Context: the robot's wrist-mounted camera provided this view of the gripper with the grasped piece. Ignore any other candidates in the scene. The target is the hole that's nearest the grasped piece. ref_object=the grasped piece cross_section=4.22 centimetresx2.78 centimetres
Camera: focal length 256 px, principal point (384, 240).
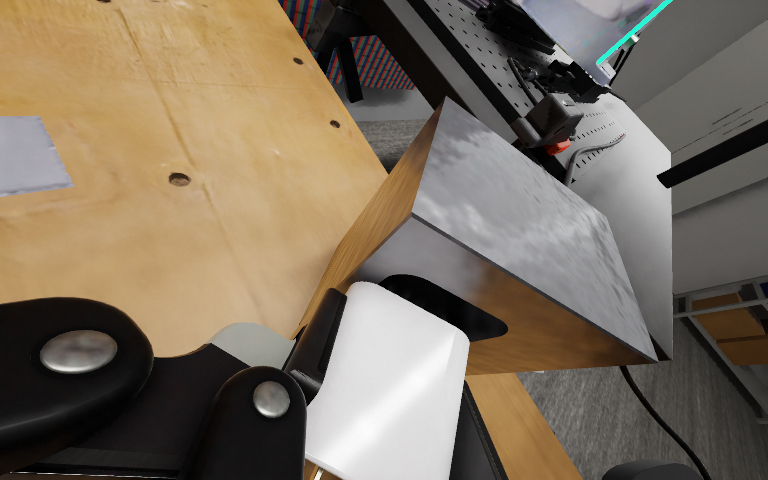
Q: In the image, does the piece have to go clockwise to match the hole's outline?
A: Yes.
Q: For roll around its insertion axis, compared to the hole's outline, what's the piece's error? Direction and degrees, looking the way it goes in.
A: Counterclockwise 11°
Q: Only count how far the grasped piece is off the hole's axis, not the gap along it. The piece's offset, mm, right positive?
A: -10 mm
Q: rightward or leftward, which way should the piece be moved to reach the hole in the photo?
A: rightward
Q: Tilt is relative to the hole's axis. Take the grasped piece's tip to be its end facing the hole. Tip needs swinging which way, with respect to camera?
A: Toward the camera.
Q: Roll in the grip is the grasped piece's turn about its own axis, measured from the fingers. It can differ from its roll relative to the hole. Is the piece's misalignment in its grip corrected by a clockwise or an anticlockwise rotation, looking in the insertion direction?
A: Clockwise
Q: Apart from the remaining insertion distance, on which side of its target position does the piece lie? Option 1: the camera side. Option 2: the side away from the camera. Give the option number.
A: 2
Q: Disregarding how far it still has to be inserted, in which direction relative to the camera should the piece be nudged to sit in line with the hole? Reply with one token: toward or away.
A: toward
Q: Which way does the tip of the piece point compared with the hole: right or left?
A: Right
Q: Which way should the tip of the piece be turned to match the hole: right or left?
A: Left
